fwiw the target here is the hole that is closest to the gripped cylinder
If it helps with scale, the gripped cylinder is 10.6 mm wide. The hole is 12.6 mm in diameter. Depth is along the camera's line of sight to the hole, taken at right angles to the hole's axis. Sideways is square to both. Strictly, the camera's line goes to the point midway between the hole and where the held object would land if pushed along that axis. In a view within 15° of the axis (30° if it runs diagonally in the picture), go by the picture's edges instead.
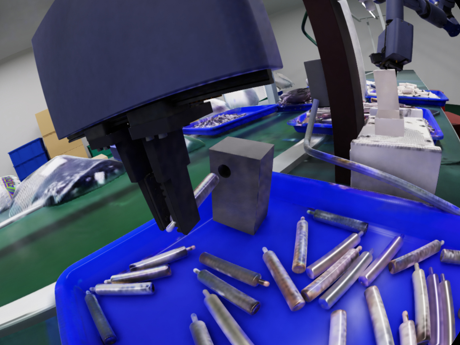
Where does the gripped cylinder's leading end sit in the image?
[213, 178]
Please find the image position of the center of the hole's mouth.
[224, 171]
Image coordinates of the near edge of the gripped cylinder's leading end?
[217, 175]
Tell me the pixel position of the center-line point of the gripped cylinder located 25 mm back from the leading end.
[199, 195]
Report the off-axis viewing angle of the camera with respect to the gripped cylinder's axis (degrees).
40°
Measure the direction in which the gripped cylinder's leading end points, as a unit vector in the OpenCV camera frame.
[0.50, -0.46, 0.73]
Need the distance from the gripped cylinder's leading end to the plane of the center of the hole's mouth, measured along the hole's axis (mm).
14.2 mm
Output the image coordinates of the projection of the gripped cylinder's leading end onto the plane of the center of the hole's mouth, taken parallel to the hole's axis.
[222, 171]
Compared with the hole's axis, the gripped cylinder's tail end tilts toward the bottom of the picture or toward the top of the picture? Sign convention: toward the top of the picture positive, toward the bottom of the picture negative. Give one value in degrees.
-6
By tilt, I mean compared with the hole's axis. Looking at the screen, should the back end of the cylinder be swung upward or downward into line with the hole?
upward
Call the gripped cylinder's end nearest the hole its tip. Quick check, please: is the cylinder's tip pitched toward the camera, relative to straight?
No
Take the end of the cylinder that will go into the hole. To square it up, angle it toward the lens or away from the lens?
Toward the lens
